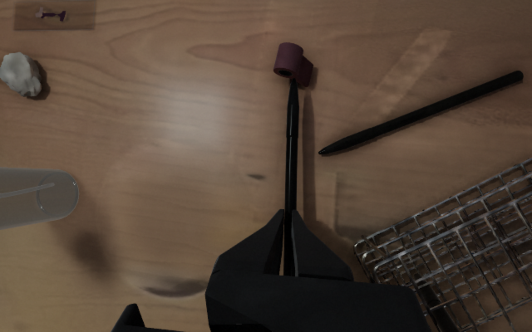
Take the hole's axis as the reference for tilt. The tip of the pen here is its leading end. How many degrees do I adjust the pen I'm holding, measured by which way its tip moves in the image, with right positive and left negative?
11°
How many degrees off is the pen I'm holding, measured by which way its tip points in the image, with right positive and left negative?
-11°
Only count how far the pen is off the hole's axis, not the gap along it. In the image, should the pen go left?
Yes
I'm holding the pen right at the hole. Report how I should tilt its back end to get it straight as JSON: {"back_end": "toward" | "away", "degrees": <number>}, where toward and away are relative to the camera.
{"back_end": "away", "degrees": 5}
